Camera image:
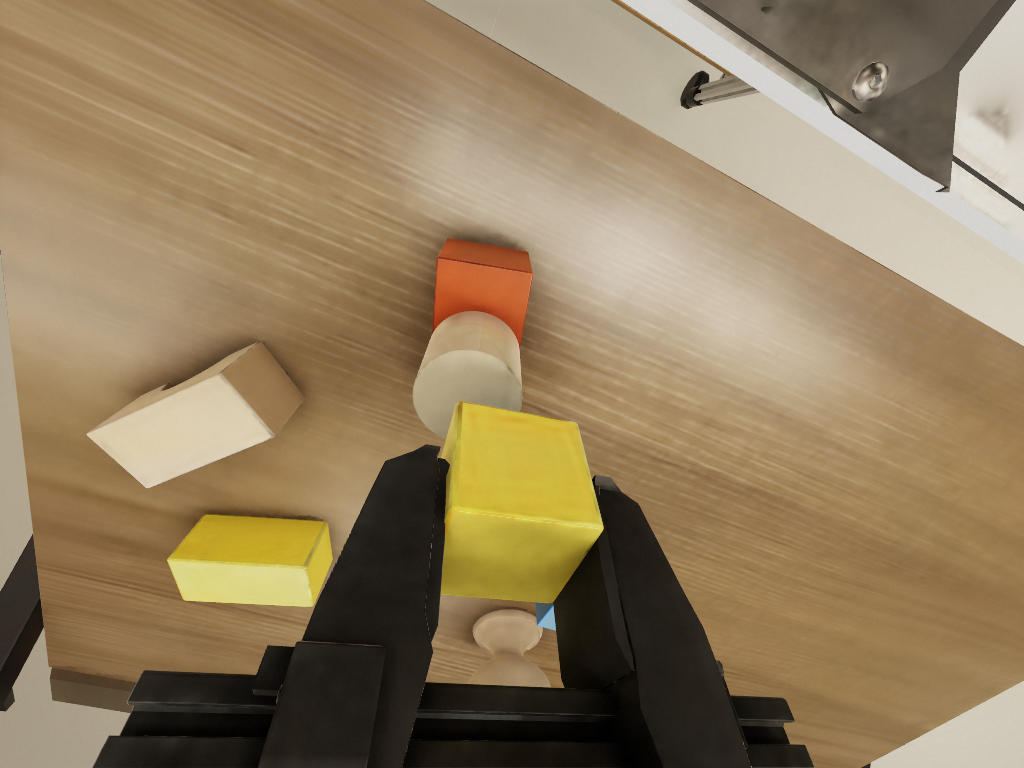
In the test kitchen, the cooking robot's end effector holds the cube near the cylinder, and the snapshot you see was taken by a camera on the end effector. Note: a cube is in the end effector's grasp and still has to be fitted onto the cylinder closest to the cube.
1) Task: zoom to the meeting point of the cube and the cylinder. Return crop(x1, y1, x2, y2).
crop(200, 290, 590, 680)
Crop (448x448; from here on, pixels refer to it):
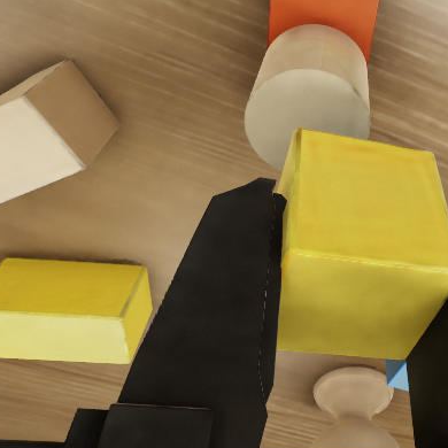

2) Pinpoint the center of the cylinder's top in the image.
[307, 126]

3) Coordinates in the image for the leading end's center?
[347, 188]

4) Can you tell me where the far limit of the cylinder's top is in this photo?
[305, 177]

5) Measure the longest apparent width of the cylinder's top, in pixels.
127 px

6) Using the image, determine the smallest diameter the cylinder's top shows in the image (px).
108 px

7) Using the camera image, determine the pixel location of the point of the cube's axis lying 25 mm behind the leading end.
[353, 292]

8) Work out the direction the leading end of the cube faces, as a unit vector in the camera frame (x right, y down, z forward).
[-0.06, -0.60, 0.79]

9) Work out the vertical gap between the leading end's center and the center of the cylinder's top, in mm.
14.3 mm

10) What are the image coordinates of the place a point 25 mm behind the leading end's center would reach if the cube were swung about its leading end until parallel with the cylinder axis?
[348, 279]

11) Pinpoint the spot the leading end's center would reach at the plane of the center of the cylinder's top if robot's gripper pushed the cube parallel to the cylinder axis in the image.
[347, 150]

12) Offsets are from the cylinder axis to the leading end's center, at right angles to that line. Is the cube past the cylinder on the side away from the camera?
Yes

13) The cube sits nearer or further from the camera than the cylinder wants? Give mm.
Further, 6.2 mm.

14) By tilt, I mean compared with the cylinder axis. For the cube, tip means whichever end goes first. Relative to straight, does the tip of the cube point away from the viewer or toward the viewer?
toward

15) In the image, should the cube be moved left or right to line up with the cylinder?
Left

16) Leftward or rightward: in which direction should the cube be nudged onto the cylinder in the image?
Leftward

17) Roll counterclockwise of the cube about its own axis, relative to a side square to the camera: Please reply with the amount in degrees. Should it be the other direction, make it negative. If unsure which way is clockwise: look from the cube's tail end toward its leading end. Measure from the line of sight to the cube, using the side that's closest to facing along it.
-18.0
